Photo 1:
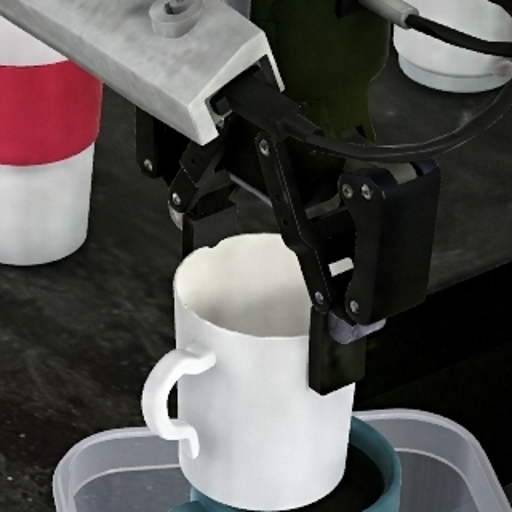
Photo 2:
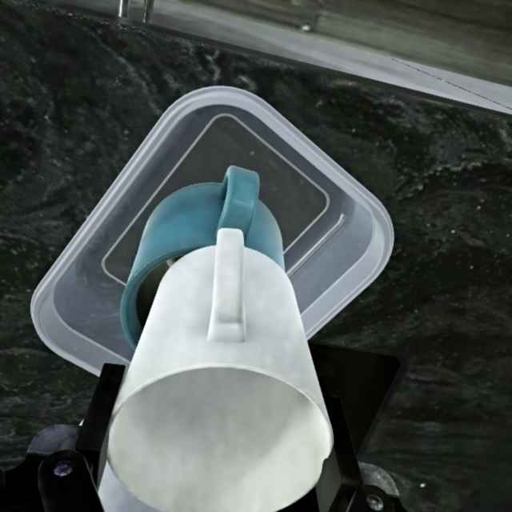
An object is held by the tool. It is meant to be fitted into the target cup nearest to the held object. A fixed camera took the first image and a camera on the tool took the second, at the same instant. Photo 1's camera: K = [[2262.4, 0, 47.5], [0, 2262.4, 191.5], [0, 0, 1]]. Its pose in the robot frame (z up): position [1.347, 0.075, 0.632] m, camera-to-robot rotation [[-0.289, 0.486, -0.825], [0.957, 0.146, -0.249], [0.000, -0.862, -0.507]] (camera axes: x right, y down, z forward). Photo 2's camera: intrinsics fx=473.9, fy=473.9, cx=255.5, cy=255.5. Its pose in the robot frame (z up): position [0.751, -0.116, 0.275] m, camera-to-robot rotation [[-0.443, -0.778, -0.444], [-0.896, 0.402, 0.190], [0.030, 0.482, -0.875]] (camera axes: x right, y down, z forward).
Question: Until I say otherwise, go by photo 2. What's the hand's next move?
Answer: Shift the object 0.92 cm left and 1.04 cm away from the camera. Then push it straight in.
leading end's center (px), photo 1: (261, 459)
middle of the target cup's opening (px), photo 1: (297, 462)
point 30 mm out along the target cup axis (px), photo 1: (301, 400)
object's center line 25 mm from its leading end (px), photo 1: (264, 408)
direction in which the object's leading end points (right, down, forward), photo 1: [0.01, 0.86, 0.51]
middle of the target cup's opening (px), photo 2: (205, 320)
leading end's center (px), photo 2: (226, 305)
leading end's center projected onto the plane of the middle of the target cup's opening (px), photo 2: (226, 304)
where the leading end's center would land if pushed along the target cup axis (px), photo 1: (261, 462)
